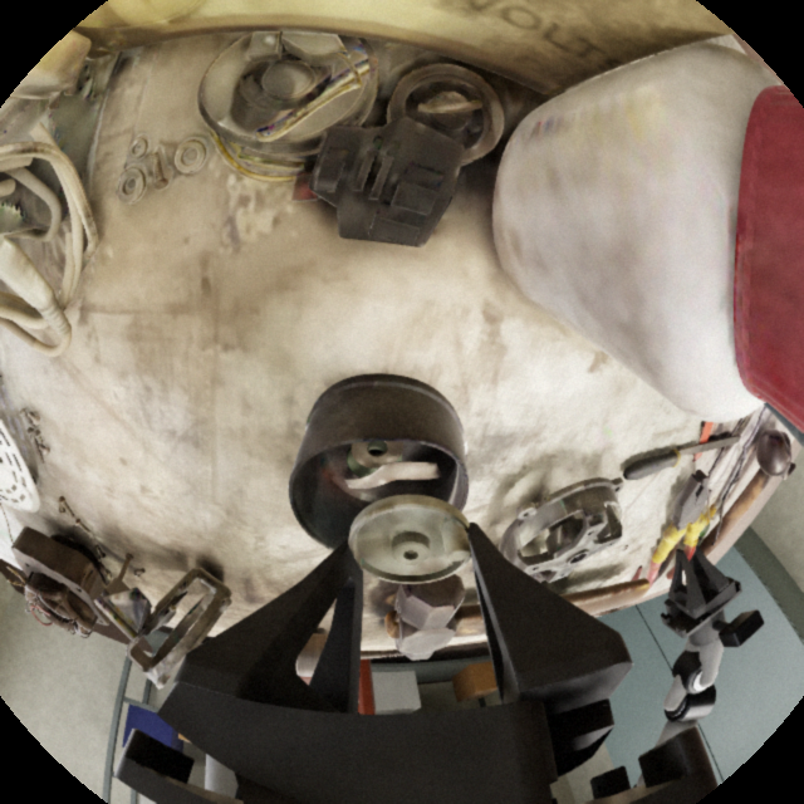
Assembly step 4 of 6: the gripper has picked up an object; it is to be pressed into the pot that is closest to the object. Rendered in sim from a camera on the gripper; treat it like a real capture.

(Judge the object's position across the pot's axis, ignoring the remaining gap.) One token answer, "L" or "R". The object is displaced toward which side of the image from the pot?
R
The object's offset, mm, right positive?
9.9 mm
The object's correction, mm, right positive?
-9.9 mm
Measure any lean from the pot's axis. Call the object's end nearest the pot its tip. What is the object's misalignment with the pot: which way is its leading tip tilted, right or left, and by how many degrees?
Right, 9.7 degrees
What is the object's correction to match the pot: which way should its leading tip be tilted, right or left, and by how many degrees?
Left, 9.7 degrees
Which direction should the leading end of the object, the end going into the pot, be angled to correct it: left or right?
left
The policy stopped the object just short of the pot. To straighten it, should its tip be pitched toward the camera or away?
Its tip should be pitched toward the camera.
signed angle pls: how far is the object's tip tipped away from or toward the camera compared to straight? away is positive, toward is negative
+4.9°
